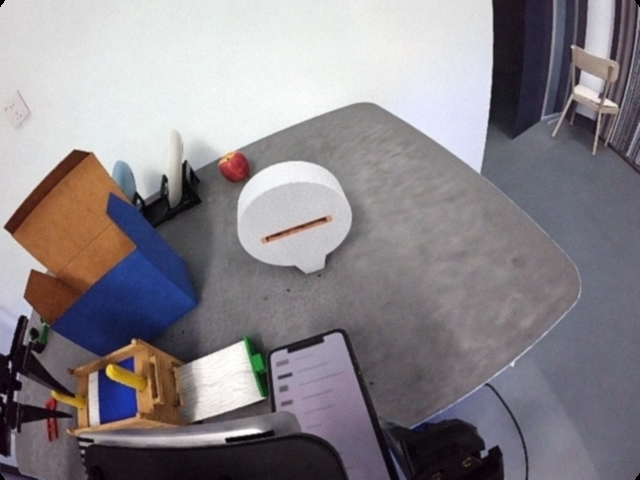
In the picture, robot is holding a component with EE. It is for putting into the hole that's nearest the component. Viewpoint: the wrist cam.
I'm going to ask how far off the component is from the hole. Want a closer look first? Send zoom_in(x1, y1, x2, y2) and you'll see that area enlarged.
zoom_in(130, 140, 470, 480)
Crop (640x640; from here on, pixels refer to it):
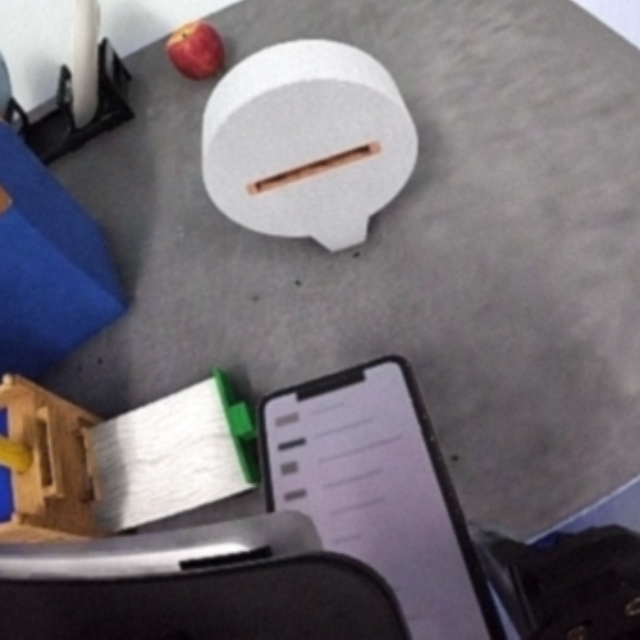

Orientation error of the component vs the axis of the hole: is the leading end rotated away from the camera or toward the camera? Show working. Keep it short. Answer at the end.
If it were straight, the component would be seen about 68° from end-on
It's seen about 54° from end-on
Its back end leans 68 - 54 = 14° toward the camera, so its leading end points away from the camera
Final answer: Away

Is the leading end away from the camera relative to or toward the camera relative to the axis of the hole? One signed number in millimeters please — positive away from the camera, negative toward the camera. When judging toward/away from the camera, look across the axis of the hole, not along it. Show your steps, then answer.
Leading end at (330, 377), hole at (312, 168)
Gap along the axis ≈ 144.9 mm
Pushed straight in, it lands at (290, 171)
Its miss has a component of 1.4 px toward the camera
Scale that way ≈ 1.07 px/mm
Offset = 1.4 / 1.07 = 1.3 mm
Final answer: -1.3

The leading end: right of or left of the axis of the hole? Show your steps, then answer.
Leading end at (330, 377), hole at (312, 168)
Gap along the axis ≈ 144.9 mm
Pushed straight in, it lands at (290, 171)
Its miss has a component of 22.9 px left
Scale that way ≈ 1.51 px/mm
Offset = 22.9 / 1.51 = 15.2 mm
Final answer: Left

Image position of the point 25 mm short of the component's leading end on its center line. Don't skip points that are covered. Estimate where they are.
(339, 419)

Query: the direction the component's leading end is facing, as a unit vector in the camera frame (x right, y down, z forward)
[-0.19, -0.53, 0.82]

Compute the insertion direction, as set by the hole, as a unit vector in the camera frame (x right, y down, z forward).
[-0.22, -0.72, 0.66]

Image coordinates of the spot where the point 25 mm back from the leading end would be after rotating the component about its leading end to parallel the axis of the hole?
(340, 424)
